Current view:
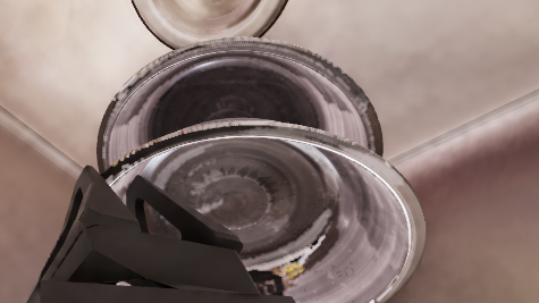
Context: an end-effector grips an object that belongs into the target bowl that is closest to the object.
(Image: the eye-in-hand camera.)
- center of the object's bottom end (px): (232, 202)
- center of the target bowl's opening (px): (229, 180)
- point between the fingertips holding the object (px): (110, 178)
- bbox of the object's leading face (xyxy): [156, 136, 314, 251]
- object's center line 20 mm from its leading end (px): (234, 221)
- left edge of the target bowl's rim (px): (109, 180)
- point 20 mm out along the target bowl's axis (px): (229, 198)
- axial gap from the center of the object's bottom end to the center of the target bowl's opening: 5.3 mm
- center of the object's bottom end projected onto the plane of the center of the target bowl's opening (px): (232, 198)
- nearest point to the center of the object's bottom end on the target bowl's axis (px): (229, 184)
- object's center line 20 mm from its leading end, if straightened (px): (232, 222)

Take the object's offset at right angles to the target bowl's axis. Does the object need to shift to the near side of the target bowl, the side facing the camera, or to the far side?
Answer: near

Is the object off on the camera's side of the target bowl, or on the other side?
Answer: the other side

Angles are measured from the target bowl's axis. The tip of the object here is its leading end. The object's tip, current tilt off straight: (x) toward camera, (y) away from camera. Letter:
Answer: y
